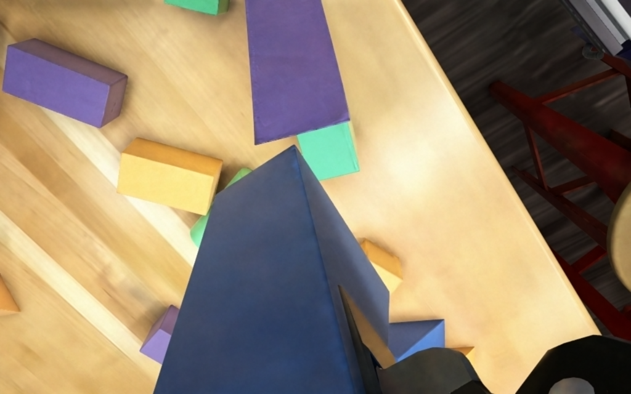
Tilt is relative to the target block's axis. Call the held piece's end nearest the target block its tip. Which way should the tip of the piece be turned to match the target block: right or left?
Right

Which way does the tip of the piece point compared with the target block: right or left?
Left

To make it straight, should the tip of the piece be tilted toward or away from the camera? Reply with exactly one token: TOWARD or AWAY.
TOWARD

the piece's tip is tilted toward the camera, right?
no

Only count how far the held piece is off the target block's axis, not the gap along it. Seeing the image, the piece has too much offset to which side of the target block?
The left

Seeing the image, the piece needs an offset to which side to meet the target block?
The right

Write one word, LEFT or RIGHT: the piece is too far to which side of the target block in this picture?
LEFT

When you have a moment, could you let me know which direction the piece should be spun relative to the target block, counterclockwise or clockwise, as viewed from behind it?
Clockwise

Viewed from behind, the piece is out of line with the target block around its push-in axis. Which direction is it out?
Counterclockwise

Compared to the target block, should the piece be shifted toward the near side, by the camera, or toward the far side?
Toward the near side, 5 mm.

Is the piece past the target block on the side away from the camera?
Yes

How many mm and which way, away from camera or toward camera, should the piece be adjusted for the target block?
5 mm toward the camera.
